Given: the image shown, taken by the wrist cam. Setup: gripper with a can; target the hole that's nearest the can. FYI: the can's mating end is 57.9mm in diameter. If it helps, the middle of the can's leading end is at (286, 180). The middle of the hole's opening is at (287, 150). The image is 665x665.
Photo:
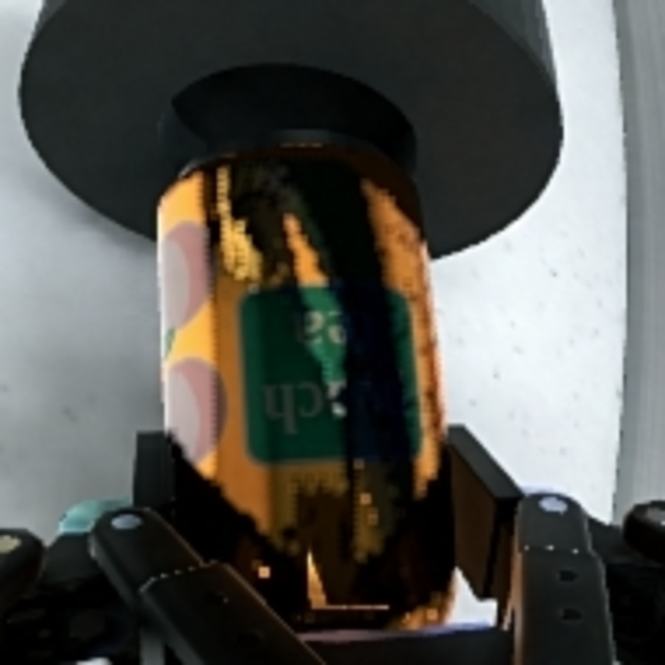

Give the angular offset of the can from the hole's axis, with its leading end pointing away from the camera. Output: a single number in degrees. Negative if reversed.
-8
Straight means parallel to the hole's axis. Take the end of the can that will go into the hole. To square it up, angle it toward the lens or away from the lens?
Away from the lens
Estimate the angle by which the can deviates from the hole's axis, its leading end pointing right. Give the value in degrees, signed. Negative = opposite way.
-9
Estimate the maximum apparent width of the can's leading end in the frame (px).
219 px
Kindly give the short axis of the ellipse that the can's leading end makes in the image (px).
95 px
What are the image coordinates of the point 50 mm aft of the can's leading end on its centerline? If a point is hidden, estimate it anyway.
(303, 400)
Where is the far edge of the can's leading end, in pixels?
(279, 222)
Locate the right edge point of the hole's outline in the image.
(416, 166)
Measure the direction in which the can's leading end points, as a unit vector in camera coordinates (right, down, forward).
[-0.04, -0.99, 0.16]
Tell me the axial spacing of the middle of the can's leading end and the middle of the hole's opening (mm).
6.4 mm
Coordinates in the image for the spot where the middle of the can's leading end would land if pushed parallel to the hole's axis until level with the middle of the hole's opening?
(288, 157)
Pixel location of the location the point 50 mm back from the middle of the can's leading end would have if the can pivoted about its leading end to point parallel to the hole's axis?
(264, 390)
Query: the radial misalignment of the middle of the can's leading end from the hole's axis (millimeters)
2.7 mm
